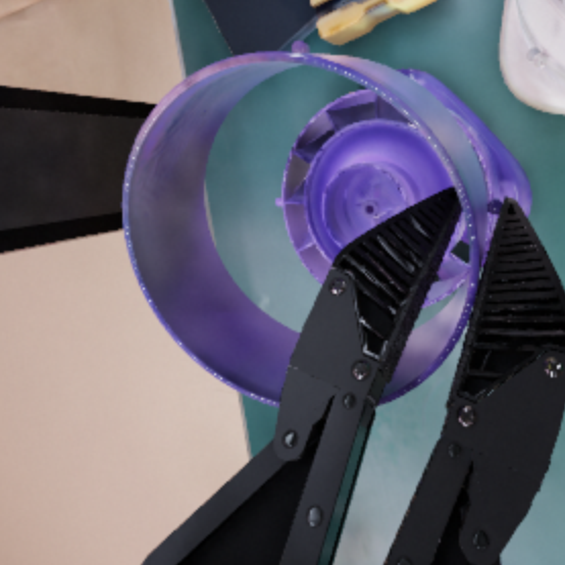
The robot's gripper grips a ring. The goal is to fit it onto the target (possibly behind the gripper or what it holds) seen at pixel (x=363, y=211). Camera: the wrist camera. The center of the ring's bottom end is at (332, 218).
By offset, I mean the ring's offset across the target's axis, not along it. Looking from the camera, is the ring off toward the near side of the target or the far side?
Near side
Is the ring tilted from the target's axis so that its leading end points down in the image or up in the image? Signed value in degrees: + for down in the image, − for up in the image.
-8
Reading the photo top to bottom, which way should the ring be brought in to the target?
Toward the bottom
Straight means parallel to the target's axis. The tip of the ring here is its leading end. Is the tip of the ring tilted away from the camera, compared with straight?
Yes
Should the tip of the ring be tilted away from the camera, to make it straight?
No
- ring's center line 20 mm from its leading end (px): (316, 232)
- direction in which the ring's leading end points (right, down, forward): [0.23, -0.31, 0.92]
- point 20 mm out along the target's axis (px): (346, 218)
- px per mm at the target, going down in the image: 1.9
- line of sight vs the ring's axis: 24 deg
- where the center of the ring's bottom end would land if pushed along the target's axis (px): (367, 206)
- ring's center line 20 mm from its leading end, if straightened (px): (307, 227)
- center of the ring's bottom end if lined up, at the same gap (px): (327, 225)
